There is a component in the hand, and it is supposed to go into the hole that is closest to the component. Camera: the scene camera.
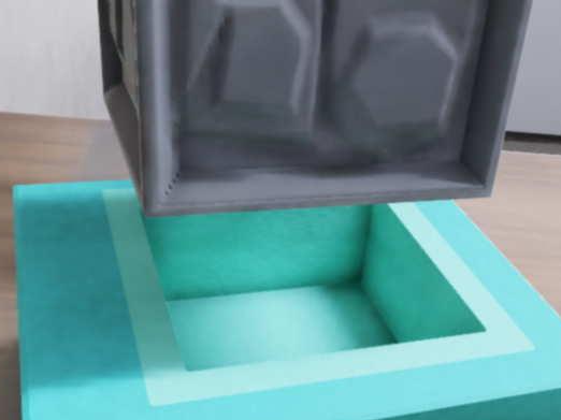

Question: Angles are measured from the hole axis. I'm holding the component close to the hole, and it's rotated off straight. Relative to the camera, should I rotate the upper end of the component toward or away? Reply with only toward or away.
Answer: toward
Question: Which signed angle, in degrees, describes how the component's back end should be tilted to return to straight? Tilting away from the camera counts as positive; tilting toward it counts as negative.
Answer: -5°
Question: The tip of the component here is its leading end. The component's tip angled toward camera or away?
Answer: toward
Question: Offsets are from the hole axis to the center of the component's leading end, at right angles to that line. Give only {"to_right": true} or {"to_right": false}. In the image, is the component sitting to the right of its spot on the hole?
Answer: {"to_right": false}
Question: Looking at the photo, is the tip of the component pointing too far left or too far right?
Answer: It's pointing too far right.
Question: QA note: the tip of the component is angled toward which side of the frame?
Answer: Right
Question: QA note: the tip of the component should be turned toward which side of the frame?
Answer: Left
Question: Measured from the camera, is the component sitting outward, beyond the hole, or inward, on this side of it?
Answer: Inward
